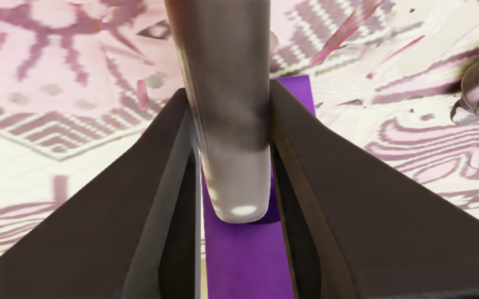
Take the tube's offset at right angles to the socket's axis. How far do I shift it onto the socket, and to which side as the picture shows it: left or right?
6.9 mm to the right
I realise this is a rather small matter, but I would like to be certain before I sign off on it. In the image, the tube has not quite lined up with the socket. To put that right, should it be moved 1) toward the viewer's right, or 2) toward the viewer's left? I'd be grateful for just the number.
1
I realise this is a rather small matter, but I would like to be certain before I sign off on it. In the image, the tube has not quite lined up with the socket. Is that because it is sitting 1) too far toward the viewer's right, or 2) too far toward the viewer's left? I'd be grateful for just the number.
2
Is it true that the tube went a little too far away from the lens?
No
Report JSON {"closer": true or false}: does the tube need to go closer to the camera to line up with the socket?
{"closer": false}
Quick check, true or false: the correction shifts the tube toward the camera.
False
